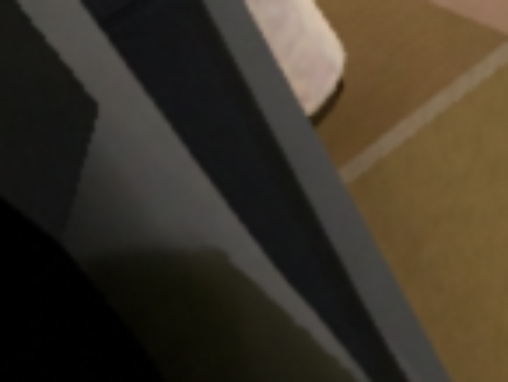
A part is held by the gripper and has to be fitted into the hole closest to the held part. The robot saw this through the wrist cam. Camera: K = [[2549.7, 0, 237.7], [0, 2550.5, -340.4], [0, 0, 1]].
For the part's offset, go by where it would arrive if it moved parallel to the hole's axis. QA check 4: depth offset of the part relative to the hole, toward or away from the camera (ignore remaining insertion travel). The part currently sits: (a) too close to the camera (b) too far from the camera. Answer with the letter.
a
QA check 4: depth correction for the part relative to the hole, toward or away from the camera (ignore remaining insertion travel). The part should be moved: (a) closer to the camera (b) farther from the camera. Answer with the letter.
b
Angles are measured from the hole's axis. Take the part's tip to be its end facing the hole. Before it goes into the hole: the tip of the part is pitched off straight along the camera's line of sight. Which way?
Away from the lens
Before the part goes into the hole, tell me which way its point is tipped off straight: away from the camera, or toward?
Away
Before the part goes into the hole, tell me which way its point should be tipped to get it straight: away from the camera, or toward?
Toward
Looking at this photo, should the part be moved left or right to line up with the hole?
It should be moved left.
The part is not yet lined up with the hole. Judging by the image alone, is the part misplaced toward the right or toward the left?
Toward the right
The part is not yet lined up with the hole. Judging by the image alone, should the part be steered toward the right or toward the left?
Toward the left
